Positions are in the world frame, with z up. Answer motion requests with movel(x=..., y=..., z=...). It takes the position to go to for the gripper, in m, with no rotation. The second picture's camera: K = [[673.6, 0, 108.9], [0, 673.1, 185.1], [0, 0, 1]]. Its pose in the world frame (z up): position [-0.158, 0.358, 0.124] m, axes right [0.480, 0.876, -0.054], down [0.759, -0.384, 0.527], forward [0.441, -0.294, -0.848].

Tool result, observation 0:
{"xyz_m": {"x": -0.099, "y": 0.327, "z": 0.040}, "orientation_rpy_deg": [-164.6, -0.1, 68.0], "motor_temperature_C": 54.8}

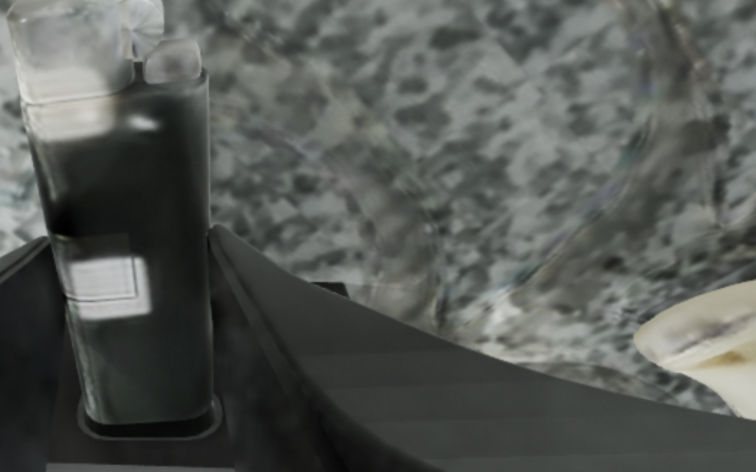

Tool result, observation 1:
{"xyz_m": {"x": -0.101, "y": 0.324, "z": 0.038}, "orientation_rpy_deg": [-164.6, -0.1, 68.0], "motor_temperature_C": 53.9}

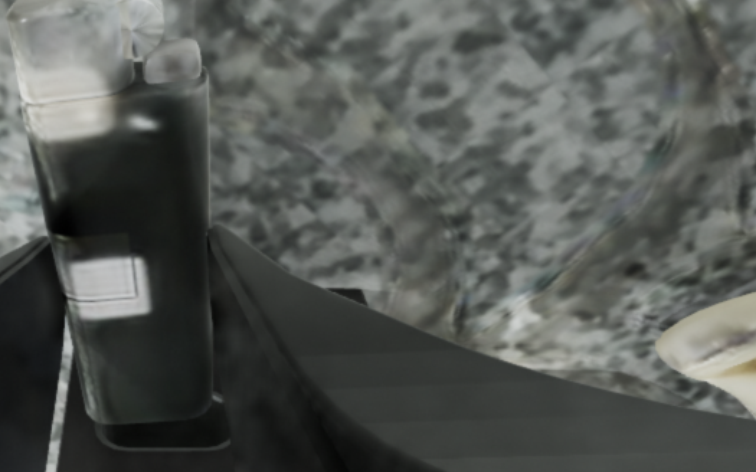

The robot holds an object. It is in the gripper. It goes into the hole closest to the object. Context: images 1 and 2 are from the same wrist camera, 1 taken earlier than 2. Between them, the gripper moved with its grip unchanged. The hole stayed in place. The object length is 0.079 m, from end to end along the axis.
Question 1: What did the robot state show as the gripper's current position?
{"x": -0.101, "y": 0.324, "z": 0.038}
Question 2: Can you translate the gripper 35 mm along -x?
movel(x=-0.136, y=0.324, z=0.038)
